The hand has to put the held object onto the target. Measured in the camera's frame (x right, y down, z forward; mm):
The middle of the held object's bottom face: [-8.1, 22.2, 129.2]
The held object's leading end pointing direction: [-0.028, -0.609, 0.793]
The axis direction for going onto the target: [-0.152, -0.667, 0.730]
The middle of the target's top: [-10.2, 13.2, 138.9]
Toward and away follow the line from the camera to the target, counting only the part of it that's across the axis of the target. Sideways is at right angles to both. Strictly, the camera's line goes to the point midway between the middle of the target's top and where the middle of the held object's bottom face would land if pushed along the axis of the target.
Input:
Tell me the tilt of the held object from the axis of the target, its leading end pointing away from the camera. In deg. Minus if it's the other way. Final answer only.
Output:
5
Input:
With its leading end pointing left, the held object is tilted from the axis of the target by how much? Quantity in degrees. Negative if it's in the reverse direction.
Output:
-7
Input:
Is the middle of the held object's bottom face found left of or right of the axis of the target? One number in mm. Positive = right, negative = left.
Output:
0
